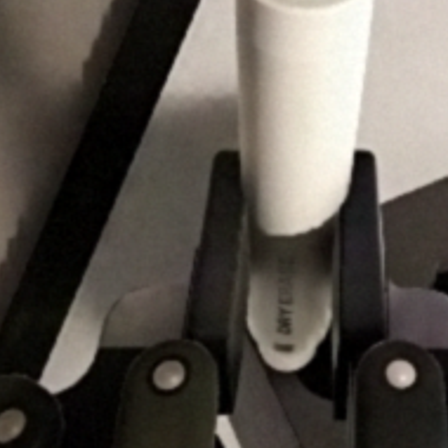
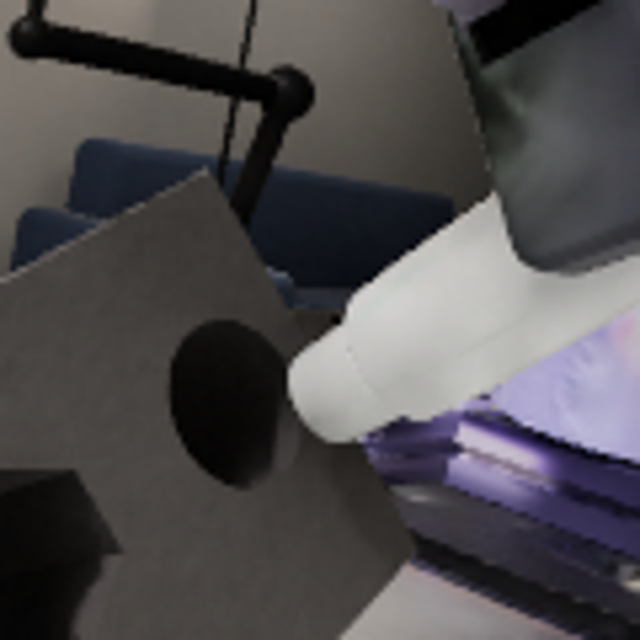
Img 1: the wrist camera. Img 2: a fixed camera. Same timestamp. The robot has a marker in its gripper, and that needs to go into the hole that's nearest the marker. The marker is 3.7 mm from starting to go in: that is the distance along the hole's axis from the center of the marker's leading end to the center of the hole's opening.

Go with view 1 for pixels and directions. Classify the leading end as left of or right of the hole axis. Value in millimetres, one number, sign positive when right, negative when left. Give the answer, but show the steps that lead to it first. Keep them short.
Leading end at x=288, y=342, hole at x=339, y=353
Gap along the axis ≈ 3.7 mm
Pushed straight in, it lands at x=287, y=351
Its miss has a component of 51.8 px left
Scale that way ≈ 4.4 px/mm
Offset = 51.8 / 4.4 = 11.8 mm
Final answer: -11.8

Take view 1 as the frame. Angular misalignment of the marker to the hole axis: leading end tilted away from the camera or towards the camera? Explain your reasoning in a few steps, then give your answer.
If it were straight, the marker would be seen about 33° from end-on
It's seen about 23° from end-on
Its back end leans 33 - 23 = 10° towards the camera, so its leading end points away from the camera
Final answer: Away

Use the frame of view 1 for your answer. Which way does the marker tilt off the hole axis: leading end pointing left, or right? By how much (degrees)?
Left, 1°
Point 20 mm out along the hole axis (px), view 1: x=344, y=297
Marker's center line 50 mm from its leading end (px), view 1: x=293, y=224
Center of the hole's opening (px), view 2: x=237, y=403
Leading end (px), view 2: x=324, y=398
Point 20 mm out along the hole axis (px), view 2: x=352, y=363
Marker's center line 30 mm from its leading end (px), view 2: x=494, y=293
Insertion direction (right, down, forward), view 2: [-0.62, 0.27, 0.74]
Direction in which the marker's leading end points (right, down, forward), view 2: [-0.57, 0.44, 0.69]
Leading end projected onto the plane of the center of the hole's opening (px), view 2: x=304, y=404
